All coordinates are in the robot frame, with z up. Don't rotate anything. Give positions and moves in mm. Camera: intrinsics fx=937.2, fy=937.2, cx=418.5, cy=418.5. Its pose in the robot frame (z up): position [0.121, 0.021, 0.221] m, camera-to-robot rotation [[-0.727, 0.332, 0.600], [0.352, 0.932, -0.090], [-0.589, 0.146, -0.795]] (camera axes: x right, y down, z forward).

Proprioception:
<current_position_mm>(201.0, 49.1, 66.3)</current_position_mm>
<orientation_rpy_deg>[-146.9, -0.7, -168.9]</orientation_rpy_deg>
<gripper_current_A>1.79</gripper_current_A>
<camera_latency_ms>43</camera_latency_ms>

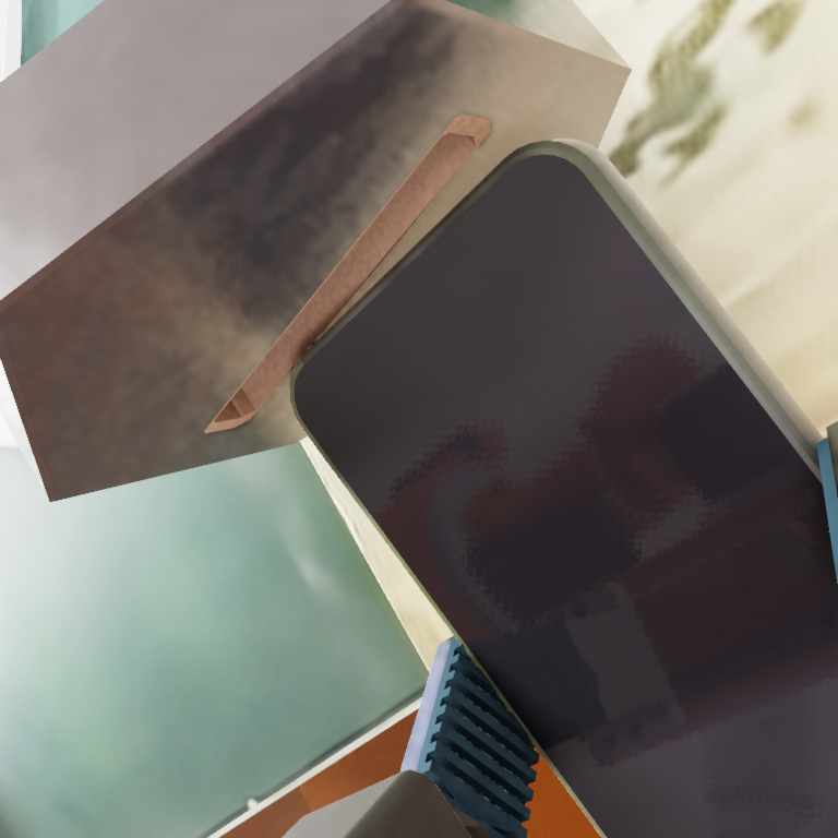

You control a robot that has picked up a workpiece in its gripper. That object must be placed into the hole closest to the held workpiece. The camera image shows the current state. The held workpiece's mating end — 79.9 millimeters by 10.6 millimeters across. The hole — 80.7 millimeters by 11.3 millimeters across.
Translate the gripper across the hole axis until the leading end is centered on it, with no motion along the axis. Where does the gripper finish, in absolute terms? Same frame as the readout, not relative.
(215.7, 53.6, 68.4)
